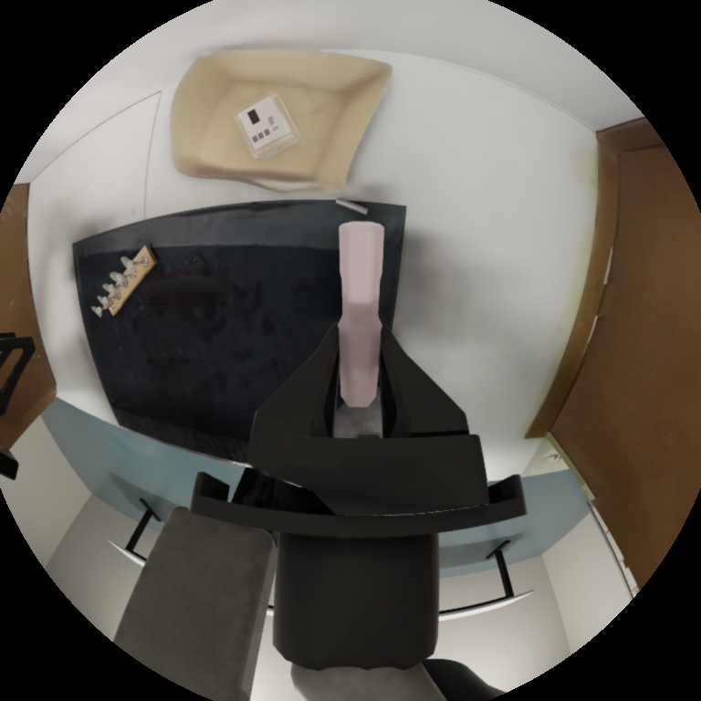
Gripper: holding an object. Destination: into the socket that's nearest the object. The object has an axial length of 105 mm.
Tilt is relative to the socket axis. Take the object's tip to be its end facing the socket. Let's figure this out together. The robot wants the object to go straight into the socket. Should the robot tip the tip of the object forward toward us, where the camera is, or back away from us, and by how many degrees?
Forward toward us, 12.9 degrees.

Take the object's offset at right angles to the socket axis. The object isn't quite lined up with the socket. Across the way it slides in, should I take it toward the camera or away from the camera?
toward

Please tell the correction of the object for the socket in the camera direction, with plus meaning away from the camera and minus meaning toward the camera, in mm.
-1.7 mm

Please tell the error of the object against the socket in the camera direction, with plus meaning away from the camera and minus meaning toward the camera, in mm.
+1.7 mm

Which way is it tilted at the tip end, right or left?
left

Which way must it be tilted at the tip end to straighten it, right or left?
right

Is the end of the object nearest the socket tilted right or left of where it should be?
left

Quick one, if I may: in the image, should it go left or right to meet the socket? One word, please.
right
